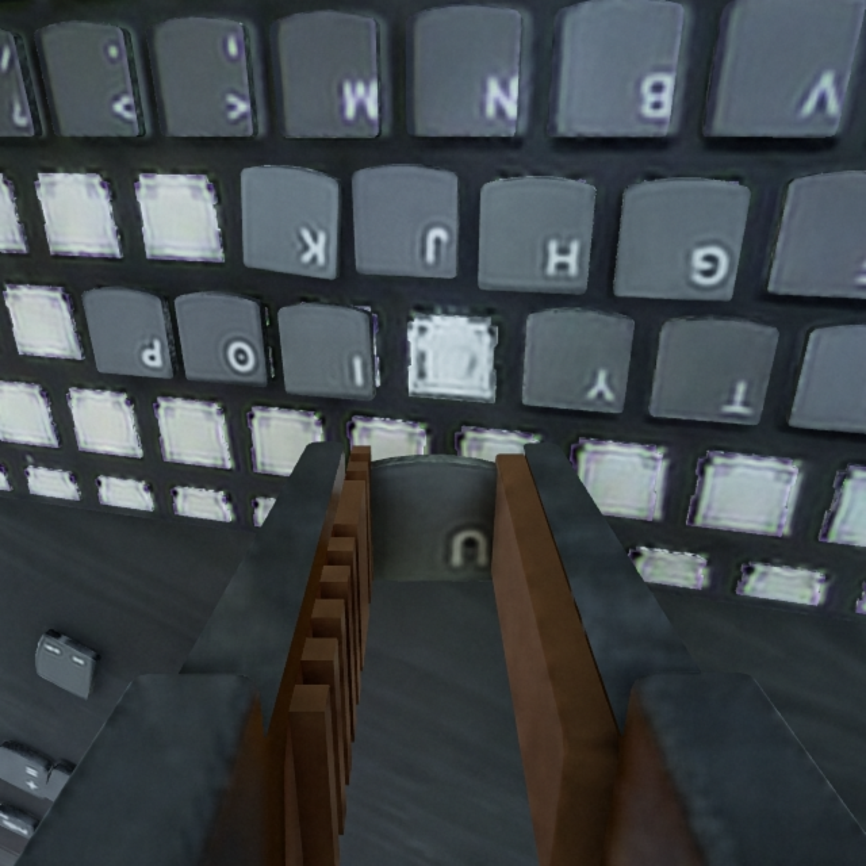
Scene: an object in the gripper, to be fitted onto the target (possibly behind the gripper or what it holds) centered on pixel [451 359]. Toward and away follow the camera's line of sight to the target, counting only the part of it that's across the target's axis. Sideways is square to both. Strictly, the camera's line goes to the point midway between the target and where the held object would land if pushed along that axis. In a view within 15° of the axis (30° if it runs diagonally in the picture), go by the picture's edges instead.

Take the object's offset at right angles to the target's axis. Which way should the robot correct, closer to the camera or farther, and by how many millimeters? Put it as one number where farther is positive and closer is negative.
-4.5 mm
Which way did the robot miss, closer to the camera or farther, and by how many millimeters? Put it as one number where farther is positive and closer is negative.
+4.5 mm
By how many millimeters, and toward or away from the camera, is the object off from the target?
4.5 mm away from the camera.
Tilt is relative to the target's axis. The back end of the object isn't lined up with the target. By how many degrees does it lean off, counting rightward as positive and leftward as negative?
+13°
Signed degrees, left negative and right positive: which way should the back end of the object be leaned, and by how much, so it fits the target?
-13°
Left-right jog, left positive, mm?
8.2 mm
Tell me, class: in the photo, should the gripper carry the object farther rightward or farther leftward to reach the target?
It should carry it farther leftward.
